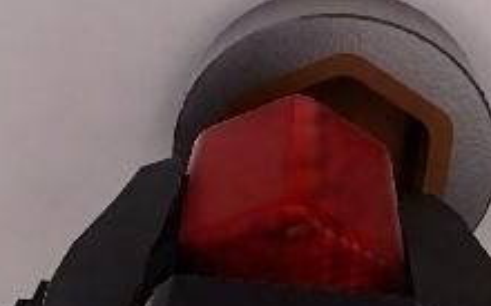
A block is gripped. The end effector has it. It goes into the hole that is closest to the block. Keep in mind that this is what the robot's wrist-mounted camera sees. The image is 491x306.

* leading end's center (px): (288,185)
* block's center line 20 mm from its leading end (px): (285,242)
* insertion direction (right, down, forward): [0.11, -0.40, 0.91]
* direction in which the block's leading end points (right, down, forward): [0.10, -0.40, 0.91]
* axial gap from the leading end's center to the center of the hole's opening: 13.6 mm
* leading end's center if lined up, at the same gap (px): (332,200)
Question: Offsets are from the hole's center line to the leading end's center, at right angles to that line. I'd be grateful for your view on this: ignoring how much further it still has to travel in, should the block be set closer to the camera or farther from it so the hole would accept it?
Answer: farther
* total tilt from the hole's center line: 0 degrees
